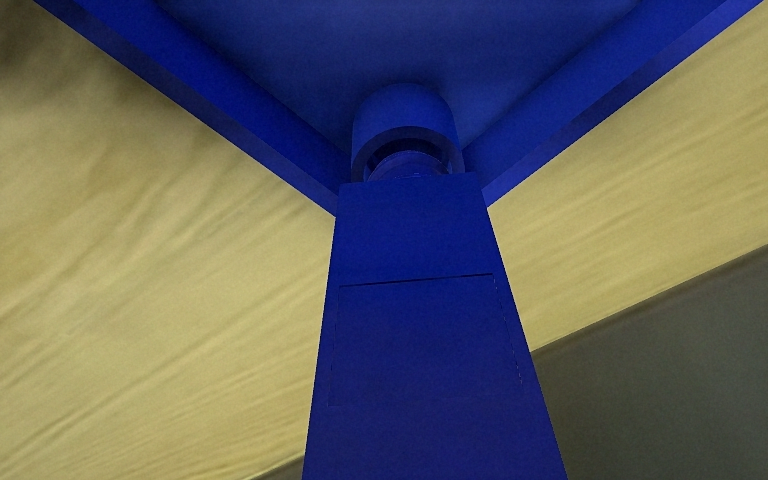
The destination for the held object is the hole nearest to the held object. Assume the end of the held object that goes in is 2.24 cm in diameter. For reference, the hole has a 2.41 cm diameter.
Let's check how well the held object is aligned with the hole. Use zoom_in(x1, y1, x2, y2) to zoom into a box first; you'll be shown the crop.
zoom_in(220, 30, 650, 460)
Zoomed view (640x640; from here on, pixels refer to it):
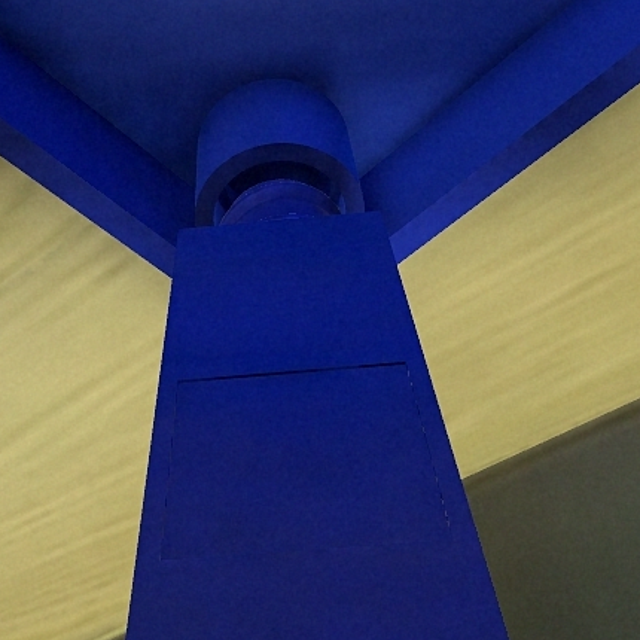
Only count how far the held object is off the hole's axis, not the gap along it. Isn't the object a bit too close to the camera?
Yes
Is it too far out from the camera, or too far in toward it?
Too far in toward the camera, 2.2 mm.
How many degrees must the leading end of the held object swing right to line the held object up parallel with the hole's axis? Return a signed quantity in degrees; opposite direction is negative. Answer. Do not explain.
-0.3
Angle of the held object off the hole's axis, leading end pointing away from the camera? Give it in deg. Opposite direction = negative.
7.1
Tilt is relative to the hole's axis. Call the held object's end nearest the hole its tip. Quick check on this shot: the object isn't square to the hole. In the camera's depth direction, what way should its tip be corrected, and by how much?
Toward the camera, 7.1°
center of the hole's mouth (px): [279, 218]
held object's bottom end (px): [281, 230]
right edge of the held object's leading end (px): [338, 224]
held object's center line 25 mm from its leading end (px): [287, 305]
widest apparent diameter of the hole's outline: 132 px
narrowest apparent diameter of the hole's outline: 110 px
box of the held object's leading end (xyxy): [224, 177, 337, 278]
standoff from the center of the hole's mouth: 7.0 mm
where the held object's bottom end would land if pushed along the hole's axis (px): [279, 208]
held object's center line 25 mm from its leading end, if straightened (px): [289, 321]
